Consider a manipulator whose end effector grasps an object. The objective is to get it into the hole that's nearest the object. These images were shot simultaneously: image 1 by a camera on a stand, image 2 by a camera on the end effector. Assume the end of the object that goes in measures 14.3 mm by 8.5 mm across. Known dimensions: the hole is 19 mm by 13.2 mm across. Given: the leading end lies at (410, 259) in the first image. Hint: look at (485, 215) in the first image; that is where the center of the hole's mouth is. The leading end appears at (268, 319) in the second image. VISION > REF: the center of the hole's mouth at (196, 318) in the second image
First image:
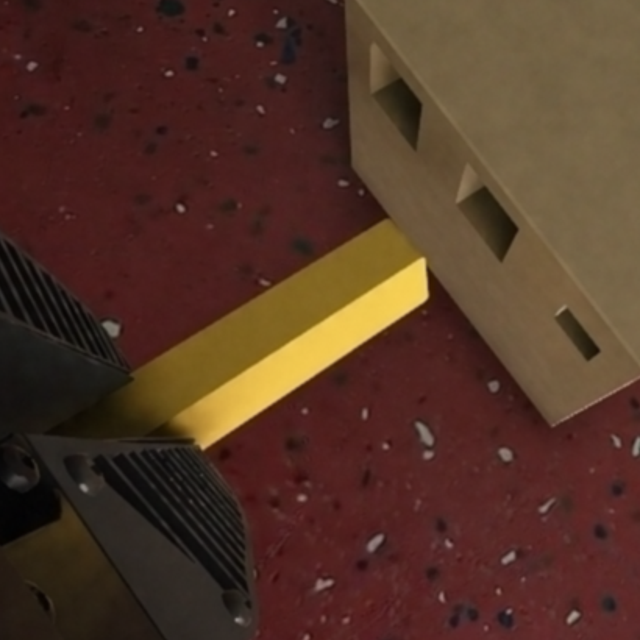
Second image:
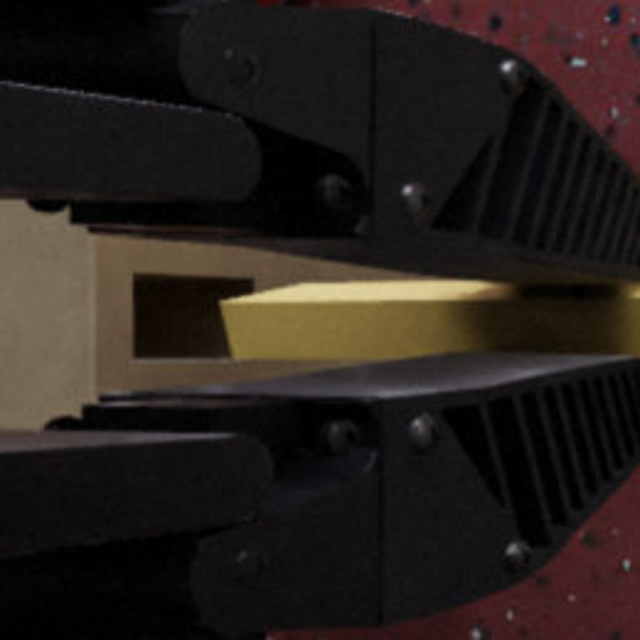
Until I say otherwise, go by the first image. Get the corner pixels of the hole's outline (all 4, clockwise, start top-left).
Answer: (466, 161), (519, 228), (501, 263), (455, 203)

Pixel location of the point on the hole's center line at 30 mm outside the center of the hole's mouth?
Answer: (323, 321)

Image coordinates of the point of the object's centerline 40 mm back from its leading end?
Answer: (161, 417)

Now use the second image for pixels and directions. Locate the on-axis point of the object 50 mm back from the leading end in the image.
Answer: (560, 317)

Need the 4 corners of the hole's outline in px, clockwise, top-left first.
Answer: (133, 272), (253, 278), (254, 359), (133, 362)

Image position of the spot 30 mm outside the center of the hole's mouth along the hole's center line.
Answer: (370, 317)

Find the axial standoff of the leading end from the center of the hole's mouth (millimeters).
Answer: 14 mm

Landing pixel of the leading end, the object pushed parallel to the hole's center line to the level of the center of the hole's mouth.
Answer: (185, 320)

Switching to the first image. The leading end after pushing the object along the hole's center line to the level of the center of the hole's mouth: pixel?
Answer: (485, 210)

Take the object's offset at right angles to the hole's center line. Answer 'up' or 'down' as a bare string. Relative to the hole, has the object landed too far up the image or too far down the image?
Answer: up

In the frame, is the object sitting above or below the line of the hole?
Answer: Above

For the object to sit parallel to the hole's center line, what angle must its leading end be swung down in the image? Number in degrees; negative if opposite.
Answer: -1

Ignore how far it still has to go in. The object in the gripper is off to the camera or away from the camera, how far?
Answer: To the camera, 2 mm.

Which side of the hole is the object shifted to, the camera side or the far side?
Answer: The camera side, 2 mm.

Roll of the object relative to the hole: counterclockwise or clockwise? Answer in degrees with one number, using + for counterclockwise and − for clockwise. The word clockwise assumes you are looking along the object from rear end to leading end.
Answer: 13

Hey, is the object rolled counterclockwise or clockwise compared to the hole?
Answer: Counterclockwise

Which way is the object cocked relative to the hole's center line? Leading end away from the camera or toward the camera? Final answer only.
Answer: Away

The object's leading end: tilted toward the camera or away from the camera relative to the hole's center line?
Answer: Away

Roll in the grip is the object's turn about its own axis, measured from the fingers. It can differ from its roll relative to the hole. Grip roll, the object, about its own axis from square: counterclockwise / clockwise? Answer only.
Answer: Counterclockwise
